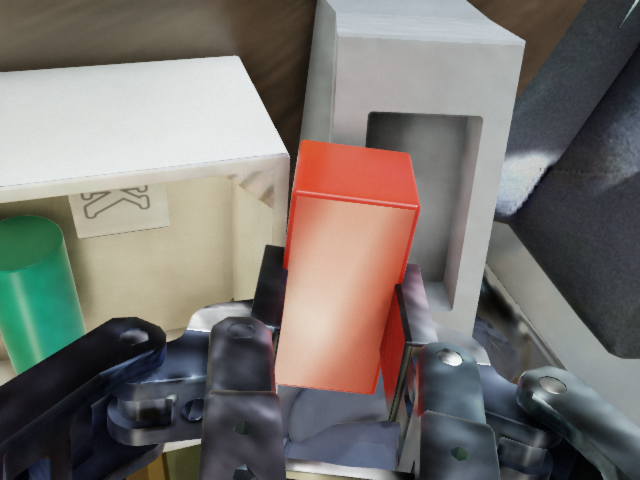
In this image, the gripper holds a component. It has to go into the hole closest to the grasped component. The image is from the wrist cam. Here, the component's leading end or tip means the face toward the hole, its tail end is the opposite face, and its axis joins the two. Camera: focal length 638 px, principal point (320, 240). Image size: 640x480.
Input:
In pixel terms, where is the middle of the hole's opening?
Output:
(413, 218)
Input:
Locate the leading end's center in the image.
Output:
(338, 240)
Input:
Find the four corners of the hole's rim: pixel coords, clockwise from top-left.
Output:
(368, 110), (484, 116), (452, 312), (352, 307)
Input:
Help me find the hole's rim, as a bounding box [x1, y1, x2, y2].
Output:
[352, 110, 484, 312]
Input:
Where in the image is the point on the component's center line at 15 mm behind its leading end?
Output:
(339, 270)
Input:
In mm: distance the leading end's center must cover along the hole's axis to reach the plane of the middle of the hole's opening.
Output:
3.2 mm
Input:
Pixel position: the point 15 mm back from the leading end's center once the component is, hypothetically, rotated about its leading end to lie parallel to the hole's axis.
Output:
(339, 265)
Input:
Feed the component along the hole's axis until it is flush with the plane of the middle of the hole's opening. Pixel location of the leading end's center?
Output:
(338, 235)
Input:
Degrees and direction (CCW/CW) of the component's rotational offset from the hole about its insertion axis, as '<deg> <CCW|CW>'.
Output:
5 CW
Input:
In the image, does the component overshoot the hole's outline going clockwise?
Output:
Yes.
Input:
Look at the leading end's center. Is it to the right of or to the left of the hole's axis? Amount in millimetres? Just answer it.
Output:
Left, 21.9 mm
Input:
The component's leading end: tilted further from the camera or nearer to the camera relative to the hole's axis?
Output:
Nearer
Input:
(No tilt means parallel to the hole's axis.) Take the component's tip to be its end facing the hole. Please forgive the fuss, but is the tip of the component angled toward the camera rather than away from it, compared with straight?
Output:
Yes
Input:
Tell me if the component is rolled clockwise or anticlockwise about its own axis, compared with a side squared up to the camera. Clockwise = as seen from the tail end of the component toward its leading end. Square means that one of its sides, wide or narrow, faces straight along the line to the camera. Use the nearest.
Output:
Clockwise
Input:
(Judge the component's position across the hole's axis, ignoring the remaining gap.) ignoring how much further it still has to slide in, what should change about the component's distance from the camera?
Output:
make it closer
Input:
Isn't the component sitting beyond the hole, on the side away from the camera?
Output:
Yes
